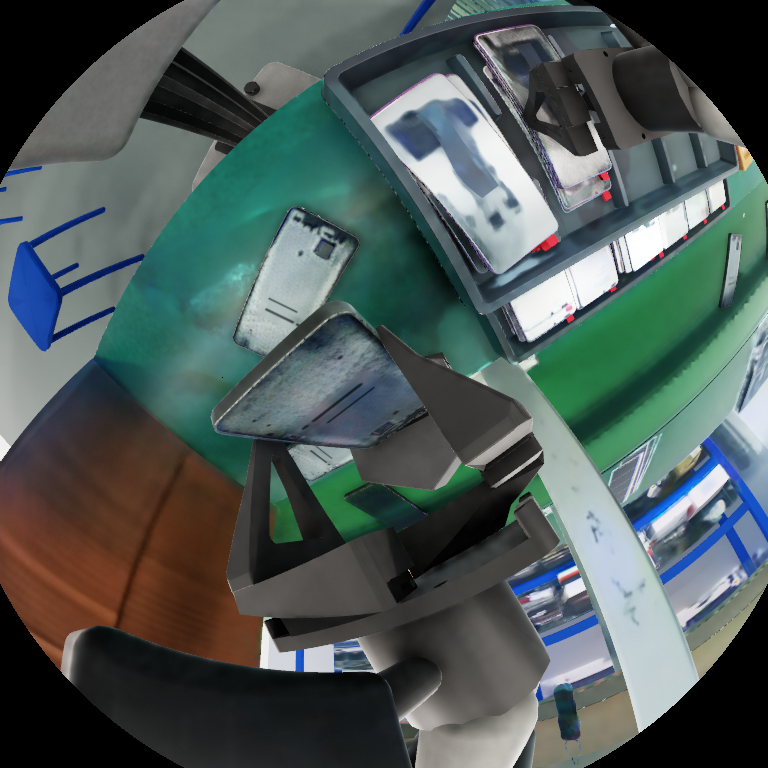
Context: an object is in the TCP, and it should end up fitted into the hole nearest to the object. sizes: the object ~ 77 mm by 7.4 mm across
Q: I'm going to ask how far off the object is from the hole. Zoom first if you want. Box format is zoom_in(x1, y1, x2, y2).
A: zoom_in(230, 260, 520, 550)
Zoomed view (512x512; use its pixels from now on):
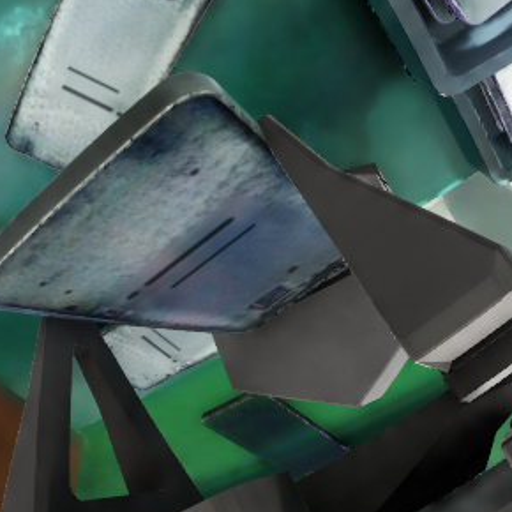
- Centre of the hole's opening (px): (303, 285)
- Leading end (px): (305, 285)
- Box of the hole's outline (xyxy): [228, 233, 384, 332]
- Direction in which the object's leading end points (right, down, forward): [0.37, 0.23, 0.90]
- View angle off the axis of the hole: 21°
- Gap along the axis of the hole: 2 mm
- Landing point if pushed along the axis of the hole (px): (306, 286)
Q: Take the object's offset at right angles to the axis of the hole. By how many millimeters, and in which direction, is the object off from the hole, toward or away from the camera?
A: 2 mm toward the camera
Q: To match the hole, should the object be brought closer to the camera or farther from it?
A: Farther
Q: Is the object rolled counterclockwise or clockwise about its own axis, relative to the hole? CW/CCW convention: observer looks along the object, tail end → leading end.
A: Counterclockwise
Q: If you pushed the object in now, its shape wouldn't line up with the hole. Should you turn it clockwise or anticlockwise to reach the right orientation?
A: Turn it clockwise.
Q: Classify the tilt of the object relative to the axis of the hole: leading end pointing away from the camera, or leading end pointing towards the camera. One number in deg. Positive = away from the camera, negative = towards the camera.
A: 1
